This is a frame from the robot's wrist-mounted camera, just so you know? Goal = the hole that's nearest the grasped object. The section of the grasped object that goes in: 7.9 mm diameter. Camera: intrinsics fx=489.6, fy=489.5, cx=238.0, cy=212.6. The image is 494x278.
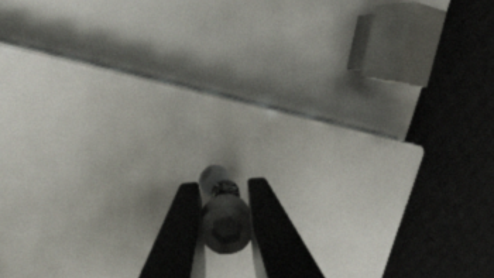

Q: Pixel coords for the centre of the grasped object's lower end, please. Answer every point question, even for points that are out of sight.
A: (225, 192)
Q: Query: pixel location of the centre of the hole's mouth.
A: (214, 180)
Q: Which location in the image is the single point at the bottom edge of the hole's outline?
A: (214, 195)
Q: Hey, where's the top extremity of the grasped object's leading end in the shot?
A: (225, 179)
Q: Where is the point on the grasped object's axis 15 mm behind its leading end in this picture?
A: (226, 210)
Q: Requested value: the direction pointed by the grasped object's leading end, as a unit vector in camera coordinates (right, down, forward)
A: [-0.03, -0.34, 0.94]
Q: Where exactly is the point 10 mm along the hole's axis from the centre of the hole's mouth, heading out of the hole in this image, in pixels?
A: (228, 190)
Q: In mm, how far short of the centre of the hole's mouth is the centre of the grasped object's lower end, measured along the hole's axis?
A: 3.5 mm
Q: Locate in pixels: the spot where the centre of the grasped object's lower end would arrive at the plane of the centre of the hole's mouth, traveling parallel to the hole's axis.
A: (220, 189)
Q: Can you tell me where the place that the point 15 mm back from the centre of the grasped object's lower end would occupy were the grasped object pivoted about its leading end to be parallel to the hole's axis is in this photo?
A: (248, 209)
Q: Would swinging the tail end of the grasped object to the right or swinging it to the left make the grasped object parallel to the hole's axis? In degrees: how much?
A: right, 22 degrees
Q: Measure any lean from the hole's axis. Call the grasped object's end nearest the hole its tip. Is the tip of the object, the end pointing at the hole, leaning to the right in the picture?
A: Yes
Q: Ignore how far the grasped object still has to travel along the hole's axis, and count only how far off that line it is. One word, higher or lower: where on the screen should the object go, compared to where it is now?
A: higher
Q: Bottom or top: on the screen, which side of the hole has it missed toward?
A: bottom
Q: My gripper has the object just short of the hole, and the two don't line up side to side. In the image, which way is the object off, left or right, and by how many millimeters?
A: Right, 1.9 mm
